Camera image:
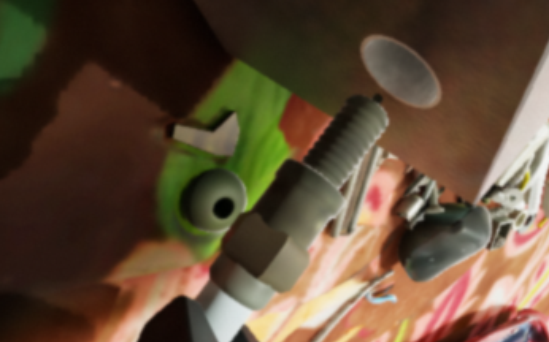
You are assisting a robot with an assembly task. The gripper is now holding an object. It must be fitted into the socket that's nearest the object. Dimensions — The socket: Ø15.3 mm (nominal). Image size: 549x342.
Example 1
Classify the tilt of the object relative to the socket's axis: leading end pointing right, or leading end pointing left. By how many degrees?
left, 3°
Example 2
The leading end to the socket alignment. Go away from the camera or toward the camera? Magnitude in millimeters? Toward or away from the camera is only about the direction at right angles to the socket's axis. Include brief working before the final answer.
Leading end at [379, 96], socket at [399, 74]
Gap along the axis ≈ 2.8 mm
Pushed straight in, it lands at [389, 84]
Its miss has a component of 14.4 px away from the camera
Scale that way ≈ 2.63 px/mm
Offset = 14.4 / 2.63 = 5.5 mm
Answer: toward, 5.5 mm
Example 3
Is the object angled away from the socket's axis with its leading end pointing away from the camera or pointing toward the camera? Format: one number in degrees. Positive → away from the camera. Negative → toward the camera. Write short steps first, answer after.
If it were straight, the object would be seen about 67° from end-on
It's seen about 65° from end-on
Its back end leans 67 - 65 = 2° toward the camera, so its leading end points away from the camera
Answer: 2
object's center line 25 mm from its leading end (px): [301, 202]
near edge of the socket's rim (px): [414, 55]
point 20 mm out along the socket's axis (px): [325, 162]
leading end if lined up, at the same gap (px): [388, 86]
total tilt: 4°
